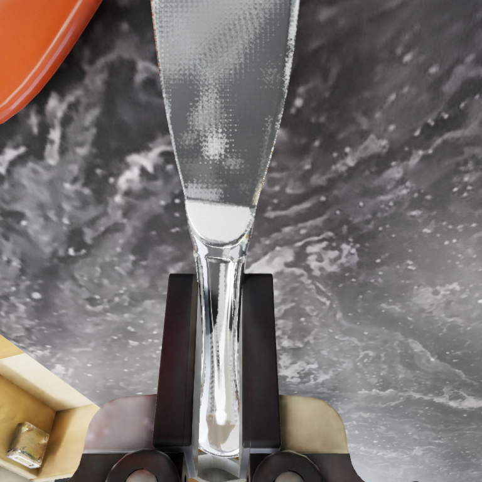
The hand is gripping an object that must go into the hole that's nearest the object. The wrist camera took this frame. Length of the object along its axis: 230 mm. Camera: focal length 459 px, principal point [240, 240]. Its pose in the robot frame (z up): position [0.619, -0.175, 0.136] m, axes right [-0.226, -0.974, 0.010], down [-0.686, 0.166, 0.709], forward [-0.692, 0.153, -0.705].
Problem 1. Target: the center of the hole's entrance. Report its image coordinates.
[213, 467]

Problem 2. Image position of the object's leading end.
[220, 452]

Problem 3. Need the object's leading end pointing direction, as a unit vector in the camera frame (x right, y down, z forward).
[-0.02, 0.71, 0.70]

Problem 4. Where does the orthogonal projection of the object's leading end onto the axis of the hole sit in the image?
[213, 466]

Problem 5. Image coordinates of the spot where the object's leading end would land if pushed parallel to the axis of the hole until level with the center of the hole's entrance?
[220, 454]

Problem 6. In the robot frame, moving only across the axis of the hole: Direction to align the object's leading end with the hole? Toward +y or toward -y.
+y

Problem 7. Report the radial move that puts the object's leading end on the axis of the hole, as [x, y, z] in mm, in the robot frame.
[0.6, 2.5, 4.8]

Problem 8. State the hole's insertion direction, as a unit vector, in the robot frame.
[-0.98, 0.22, 0.00]

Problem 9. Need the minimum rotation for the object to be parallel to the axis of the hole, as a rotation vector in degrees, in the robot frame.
[0, 0, 2]

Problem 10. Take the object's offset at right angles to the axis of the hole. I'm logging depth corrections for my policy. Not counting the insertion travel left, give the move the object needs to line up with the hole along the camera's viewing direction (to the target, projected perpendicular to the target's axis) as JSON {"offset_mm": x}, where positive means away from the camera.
{"offset_mm": -4.4}
